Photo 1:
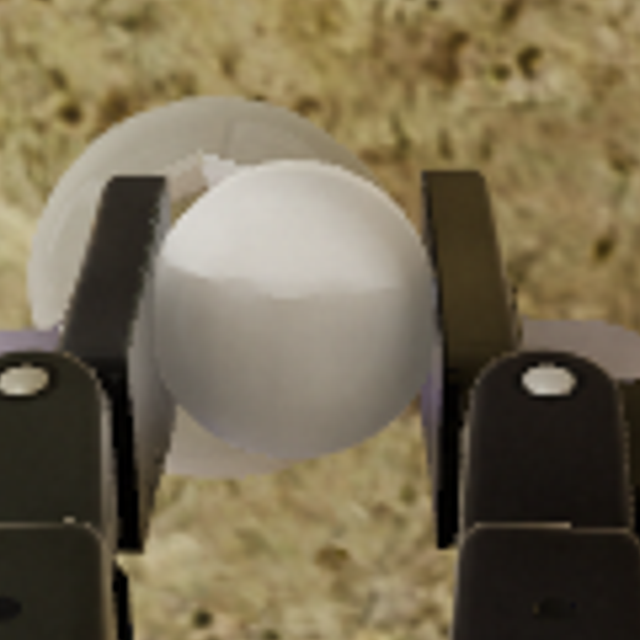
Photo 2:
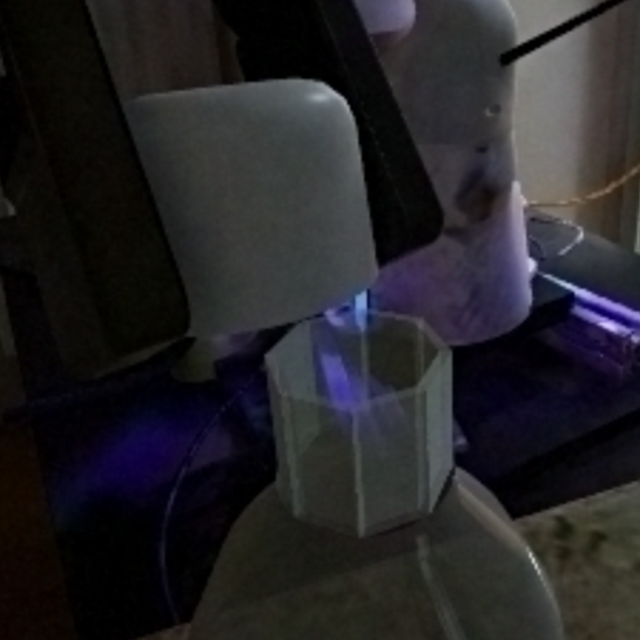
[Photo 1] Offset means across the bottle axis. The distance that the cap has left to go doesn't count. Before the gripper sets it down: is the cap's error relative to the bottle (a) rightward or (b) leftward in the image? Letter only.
a

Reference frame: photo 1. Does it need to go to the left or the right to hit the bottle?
left

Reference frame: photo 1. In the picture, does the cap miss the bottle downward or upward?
It misses downward in the picture.

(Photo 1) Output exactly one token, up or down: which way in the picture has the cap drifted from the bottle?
down

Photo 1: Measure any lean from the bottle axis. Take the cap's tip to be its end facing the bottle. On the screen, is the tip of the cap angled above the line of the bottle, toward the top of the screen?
Yes

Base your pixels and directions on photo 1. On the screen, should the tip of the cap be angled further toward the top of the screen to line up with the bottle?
No

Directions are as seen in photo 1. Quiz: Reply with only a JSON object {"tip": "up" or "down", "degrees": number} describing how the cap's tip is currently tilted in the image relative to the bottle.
{"tip": "up", "degrees": 10.0}

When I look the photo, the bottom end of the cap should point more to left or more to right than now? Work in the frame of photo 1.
left
